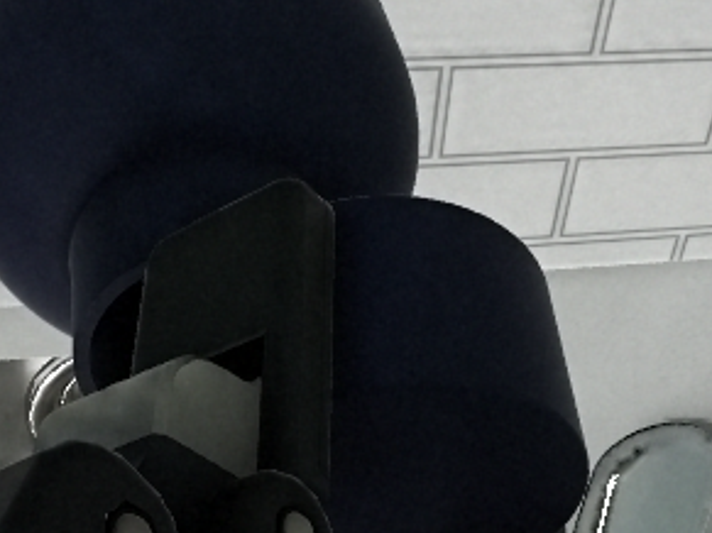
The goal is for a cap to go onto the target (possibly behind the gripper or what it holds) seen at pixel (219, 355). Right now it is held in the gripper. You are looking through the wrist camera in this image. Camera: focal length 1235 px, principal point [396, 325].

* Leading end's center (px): [373, 319]
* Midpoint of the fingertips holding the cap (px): [367, 308]
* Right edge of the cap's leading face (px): [548, 297]
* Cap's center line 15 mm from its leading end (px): [386, 419]
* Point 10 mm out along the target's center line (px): [227, 410]
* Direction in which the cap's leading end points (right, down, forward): [-0.10, -0.76, 0.64]
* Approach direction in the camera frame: [-0.20, -0.66, 0.72]
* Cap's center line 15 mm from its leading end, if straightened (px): [399, 407]
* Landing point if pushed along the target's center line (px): [361, 276]

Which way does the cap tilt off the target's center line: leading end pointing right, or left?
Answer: Right

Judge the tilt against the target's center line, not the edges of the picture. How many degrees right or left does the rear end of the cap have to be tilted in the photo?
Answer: 7° right.

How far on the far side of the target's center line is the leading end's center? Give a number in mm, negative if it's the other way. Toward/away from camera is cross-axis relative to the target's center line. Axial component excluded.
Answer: -8

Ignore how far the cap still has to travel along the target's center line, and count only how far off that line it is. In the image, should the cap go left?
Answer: Yes

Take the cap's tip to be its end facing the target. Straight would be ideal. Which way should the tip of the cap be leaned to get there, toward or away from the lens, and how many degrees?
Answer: Away from the lens, 7°

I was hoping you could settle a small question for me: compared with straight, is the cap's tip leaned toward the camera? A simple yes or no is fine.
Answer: Yes
